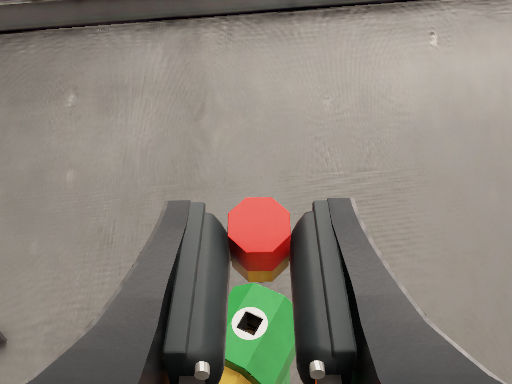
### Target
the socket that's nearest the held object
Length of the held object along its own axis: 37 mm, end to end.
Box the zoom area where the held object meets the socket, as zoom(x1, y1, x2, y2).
zoom(140, 164, 360, 384)
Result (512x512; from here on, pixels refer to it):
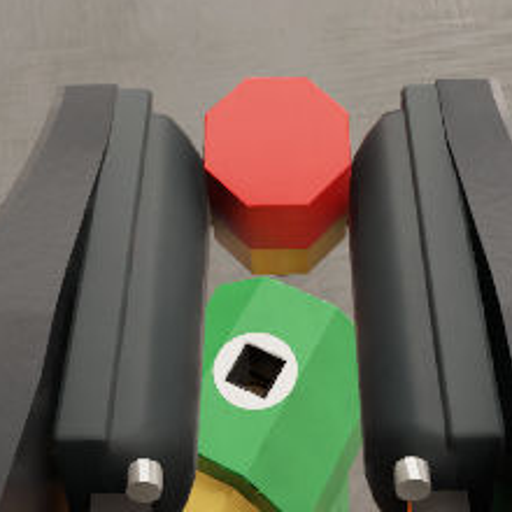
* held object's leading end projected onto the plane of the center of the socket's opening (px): (287, 372)
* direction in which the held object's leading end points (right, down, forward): [0.02, 0.52, 0.86]
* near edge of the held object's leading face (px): (283, 280)
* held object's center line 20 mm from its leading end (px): (279, 203)
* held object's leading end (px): (282, 264)
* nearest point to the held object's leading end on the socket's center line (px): (245, 262)
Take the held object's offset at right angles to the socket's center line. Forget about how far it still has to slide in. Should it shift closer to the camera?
No
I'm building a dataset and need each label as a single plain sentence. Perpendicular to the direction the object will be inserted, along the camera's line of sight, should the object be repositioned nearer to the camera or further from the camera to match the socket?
It should be repositioned further from the camera.
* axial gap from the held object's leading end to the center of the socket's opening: 30.1 mm
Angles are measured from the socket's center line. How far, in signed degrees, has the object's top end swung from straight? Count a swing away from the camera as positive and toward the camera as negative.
-12°
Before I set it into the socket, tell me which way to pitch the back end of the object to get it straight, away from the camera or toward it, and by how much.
Away from the camera by 12°
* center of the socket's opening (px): (255, 370)
